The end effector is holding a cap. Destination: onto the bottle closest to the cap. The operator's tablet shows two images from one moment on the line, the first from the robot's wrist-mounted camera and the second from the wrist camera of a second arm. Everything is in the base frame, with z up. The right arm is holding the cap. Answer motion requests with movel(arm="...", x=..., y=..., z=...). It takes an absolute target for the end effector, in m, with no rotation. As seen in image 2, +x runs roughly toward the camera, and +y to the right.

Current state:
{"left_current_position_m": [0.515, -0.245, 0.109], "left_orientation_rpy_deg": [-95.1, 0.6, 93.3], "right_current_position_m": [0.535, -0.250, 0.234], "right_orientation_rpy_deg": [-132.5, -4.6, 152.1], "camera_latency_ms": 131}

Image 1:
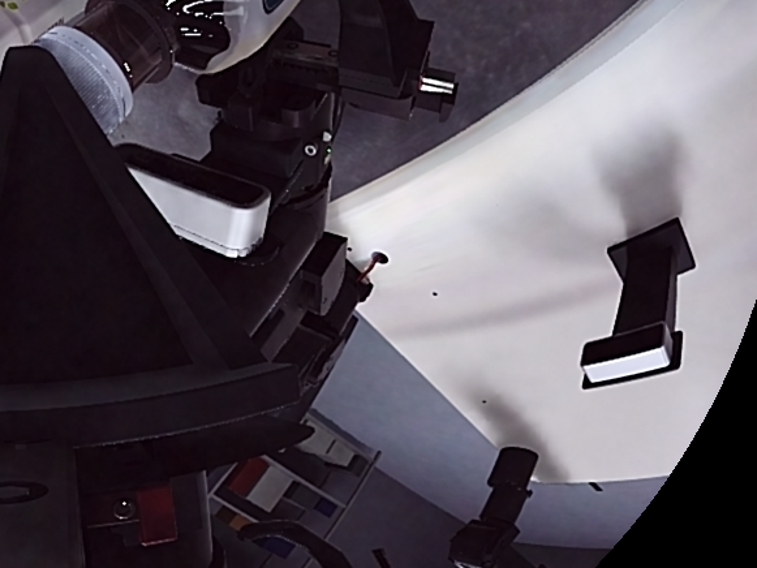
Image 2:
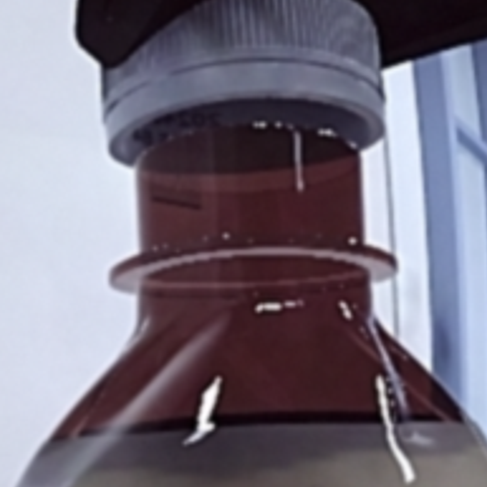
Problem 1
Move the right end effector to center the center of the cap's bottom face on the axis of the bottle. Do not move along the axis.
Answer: movel(arm="right", x=0.535, y=-0.250, z=0.234)

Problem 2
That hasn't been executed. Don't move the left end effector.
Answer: movel(arm="left", x=0.515, y=-0.245, z=0.109)
